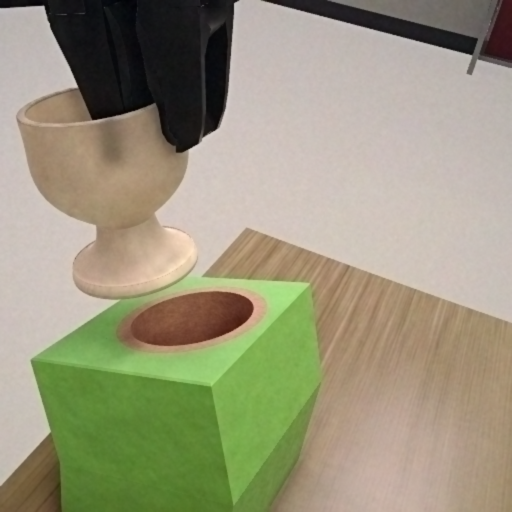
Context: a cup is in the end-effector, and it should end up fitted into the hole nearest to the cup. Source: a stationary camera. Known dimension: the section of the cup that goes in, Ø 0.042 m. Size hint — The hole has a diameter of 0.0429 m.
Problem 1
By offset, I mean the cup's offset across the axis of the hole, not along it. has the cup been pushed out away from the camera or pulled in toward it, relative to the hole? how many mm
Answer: pushed out away from the camera, 3.6 mm

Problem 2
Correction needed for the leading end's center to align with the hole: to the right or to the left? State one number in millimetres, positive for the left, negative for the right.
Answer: -15.0

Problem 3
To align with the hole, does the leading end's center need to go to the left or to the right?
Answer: right

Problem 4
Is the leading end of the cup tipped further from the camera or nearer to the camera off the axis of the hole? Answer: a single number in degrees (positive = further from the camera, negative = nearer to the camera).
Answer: 10

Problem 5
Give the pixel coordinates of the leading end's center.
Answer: [136, 265]

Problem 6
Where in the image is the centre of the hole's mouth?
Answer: [192, 316]

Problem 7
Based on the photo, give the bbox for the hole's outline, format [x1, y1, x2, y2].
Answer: [130, 291, 253, 345]

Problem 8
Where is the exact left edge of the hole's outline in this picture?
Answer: [130, 329]

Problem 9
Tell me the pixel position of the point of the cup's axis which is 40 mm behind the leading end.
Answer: [110, 153]

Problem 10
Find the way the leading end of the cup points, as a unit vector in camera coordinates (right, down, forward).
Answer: [0.11, 0.86, 0.49]

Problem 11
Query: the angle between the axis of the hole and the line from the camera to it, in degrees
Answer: 67°

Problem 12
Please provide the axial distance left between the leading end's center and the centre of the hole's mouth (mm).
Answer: 21.0 mm

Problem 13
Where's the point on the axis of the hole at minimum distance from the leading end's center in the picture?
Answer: [181, 259]

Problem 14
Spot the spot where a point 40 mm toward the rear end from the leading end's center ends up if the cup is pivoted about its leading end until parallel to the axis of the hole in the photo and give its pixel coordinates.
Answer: [111, 147]

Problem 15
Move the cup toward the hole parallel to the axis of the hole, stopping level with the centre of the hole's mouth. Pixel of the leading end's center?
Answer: [148, 321]

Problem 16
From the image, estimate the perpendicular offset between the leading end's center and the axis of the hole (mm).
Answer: 15.4 mm
